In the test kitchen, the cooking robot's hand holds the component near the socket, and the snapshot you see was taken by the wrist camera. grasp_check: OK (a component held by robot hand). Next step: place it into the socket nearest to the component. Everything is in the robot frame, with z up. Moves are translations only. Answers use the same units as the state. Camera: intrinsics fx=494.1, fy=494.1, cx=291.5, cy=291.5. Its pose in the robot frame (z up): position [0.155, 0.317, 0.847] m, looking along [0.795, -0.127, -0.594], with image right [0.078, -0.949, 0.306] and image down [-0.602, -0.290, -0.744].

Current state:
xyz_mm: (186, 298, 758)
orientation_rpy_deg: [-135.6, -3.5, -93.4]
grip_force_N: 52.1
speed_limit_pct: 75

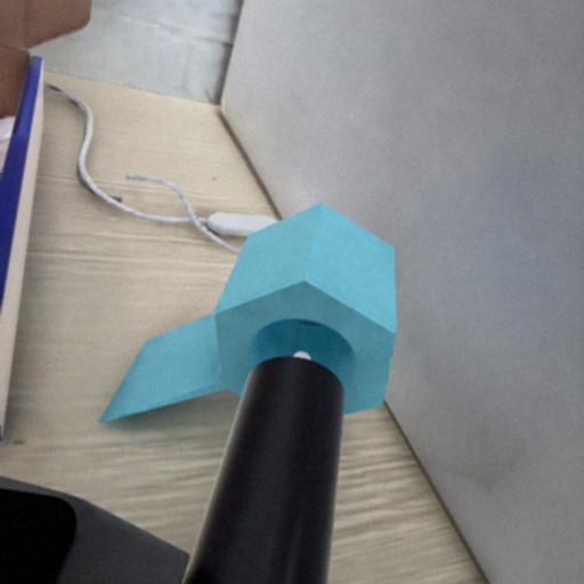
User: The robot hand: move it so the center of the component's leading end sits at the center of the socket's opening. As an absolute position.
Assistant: (187, 297, 756)
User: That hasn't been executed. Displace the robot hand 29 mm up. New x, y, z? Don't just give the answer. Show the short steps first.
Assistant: Now at (186, 298, 758)
Move by (0, 0, 29)
x: 186 + 0 = 186
y: 298 + 0 = 298
z: 758 + 29 = 787
Answer: (186, 298, 787)
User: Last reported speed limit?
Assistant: 75%
